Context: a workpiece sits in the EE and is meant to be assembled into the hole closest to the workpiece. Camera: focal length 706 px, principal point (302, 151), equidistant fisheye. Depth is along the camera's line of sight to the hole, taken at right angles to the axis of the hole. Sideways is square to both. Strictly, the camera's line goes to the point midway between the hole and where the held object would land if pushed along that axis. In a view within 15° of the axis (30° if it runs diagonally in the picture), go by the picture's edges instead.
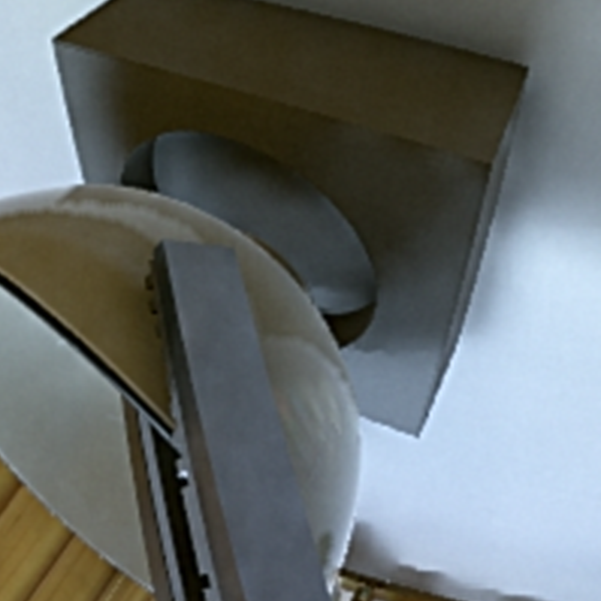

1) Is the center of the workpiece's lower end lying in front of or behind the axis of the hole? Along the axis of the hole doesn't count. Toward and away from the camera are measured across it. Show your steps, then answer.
Leading end at (251, 293), hole at (239, 255)
Gap along the axis ≈ 11.5 mm
Pushed straight in, it lands at (272, 262)
Its miss has a component of 13.0 px toward the viewer
Scale that way ≈ 2.19 px/mm
Offset = 13.0 / 2.19 = 5.9 mm
Final answer: In front
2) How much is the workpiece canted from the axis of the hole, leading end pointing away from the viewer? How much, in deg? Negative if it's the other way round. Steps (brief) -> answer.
If it were straight, the workpiece would be seen about 57° from end-on
It's seen about 56° from end-on
Its back end leans 57 - 56 = 1° toward the viewer, so its leading end points away from the viewer
Final answer: +1
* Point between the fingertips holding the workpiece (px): (169, 279)
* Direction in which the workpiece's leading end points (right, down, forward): [0.54, -0.47, 0.70]
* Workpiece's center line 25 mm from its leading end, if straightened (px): (200, 366)
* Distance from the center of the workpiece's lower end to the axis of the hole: 10.2 mm
